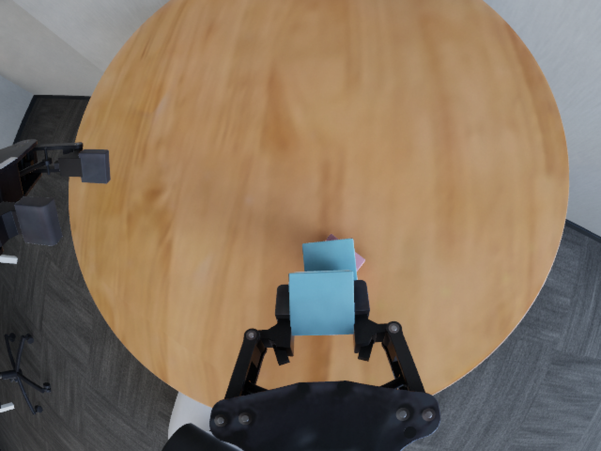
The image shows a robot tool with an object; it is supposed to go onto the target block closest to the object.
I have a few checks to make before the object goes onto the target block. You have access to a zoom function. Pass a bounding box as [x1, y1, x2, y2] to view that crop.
[250, 210, 430, 390]
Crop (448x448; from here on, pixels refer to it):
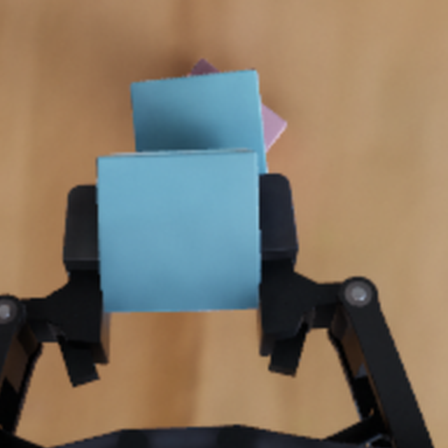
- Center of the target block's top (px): (198, 140)
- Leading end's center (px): (182, 216)
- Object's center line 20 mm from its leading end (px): (180, 227)
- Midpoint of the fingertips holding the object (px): (179, 222)
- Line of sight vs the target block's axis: 4°
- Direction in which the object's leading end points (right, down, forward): [0.10, 0.14, 0.99]
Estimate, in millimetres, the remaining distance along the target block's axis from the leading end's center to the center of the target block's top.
Unclear when looking along the axis: roughly 0 to 14 mm. A look from the side would help.
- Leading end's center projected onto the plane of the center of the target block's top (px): (184, 214)
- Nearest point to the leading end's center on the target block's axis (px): (197, 140)
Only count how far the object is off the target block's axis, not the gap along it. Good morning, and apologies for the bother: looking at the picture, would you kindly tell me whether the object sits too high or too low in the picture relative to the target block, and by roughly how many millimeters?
Too low, by 17.3 mm
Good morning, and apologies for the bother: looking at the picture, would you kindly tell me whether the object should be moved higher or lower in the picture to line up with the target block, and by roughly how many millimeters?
Higher, by 17.3 mm
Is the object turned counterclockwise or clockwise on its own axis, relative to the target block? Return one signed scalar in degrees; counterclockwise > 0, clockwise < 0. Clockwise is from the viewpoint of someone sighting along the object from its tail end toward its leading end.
-4
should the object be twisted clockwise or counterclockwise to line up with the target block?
counterclockwise
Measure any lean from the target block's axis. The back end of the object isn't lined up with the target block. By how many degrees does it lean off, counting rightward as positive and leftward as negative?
+4°
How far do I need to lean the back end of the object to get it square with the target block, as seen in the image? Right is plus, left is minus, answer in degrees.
-4°
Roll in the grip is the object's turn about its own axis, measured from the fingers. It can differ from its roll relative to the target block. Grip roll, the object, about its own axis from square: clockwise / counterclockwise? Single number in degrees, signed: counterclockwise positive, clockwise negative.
-1
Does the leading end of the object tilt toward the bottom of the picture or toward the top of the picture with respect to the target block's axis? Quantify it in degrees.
0°
